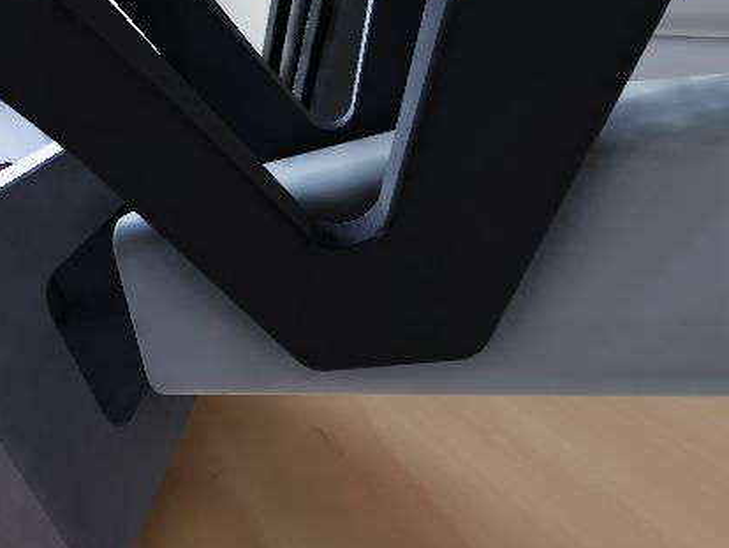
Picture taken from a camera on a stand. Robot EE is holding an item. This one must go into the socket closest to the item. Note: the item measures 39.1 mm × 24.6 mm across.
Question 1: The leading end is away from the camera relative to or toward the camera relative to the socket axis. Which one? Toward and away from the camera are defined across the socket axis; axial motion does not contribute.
Away
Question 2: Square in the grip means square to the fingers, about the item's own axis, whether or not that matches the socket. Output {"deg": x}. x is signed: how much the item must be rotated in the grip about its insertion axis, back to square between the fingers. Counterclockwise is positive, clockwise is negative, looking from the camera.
{"deg": 11}
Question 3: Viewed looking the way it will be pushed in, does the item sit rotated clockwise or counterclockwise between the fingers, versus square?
clockwise
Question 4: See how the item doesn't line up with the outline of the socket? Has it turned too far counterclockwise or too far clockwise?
clockwise
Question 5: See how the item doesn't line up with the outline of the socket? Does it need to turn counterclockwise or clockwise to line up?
counterclockwise
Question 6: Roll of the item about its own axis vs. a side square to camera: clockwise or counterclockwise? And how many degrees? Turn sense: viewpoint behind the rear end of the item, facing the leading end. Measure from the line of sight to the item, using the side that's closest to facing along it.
Counterclockwise, 14 degrees
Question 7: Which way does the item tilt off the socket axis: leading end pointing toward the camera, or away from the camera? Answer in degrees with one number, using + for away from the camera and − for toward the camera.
-7
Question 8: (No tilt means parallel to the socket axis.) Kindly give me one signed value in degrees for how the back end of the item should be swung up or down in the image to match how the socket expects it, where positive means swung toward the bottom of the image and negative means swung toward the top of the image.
-3°
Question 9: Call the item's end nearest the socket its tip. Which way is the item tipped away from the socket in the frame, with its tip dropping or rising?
rising
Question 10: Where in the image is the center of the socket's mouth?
(137, 291)
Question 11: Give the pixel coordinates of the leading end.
(173, 273)
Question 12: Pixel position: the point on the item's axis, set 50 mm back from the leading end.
(666, 200)
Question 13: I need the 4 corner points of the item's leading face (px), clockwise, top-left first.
(102, 224), (189, 181), (216, 303), (151, 407)
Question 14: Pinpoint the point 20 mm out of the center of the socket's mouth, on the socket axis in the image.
(265, 268)
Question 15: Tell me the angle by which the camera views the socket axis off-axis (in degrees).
59 degrees
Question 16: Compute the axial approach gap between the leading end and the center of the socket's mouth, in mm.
5 mm
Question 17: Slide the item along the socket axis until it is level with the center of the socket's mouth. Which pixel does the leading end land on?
(143, 279)
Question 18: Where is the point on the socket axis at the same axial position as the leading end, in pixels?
(167, 285)
